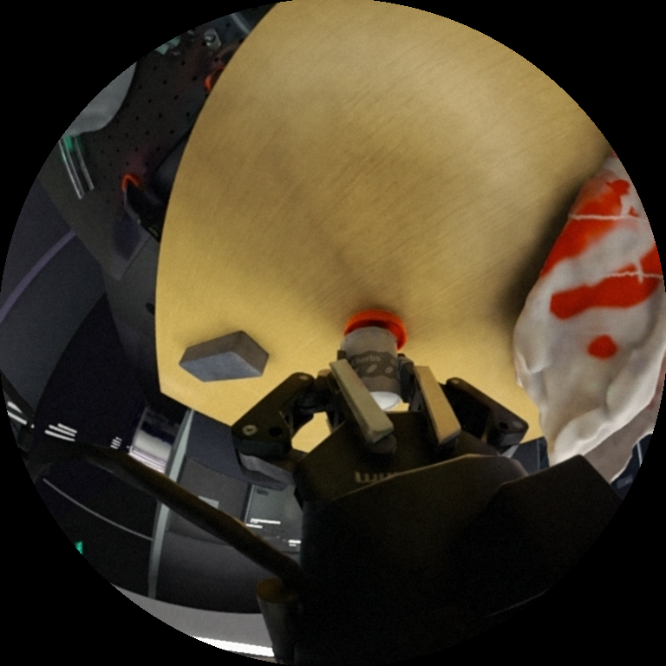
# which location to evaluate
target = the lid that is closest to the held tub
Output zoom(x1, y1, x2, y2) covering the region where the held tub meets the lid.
zoom(320, 280, 470, 430)
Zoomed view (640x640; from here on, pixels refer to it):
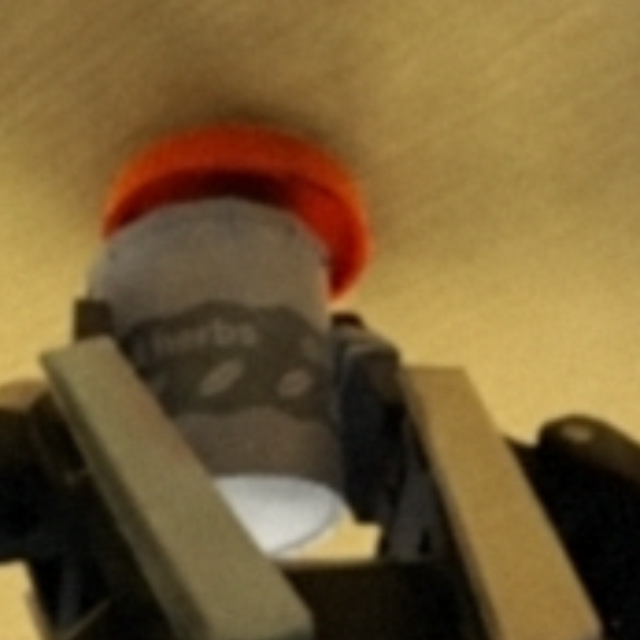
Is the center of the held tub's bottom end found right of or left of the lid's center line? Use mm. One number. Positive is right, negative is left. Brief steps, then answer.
Leading end at (208, 280), lid at (235, 253)
Gap along the axis ≈ 8.1 mm
Pushed straight in, it lands at (210, 246)
Its miss has a component of 24.9 px left
Scale that way ≈ 5.21 px/mm
Offset = 24.9 / 5.21 = 4.8 mm
=> -4.8
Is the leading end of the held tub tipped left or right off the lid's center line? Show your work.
Leading end at (208, 280)
30 mm back along its center line: (222, 421)
If it were straight, that would be at (198, 423)
The difference has a component of 23.7 px right
At about 5.93 px/mm, that's 23.7 / 5.93 = 4.0 mm
Its tail end leans asin(4.0 / 30) = 8° that way, so its leading end points left
=> Left
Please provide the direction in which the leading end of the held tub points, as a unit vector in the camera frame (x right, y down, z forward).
[0.01, -0.75, 0.66]
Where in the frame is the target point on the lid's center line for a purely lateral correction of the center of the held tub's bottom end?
(233, 287)
